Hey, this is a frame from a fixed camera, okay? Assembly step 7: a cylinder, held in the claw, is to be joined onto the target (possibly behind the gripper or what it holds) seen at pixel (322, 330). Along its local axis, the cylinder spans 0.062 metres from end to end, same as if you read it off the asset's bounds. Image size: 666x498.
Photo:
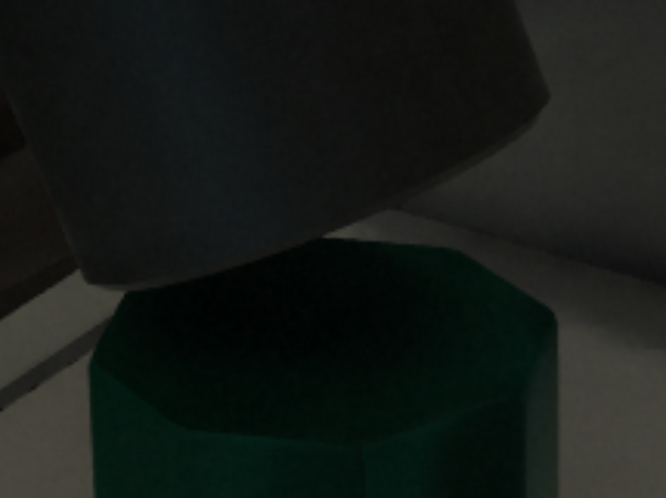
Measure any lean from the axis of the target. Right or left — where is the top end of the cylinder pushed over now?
It is pushed over to the left.

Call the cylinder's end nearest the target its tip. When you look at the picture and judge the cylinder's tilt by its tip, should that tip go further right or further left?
The tip should go further left.

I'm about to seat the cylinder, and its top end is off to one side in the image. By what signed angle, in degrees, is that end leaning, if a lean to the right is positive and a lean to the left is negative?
-20°

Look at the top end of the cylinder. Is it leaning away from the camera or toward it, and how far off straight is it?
Away from the camera, 16 degrees
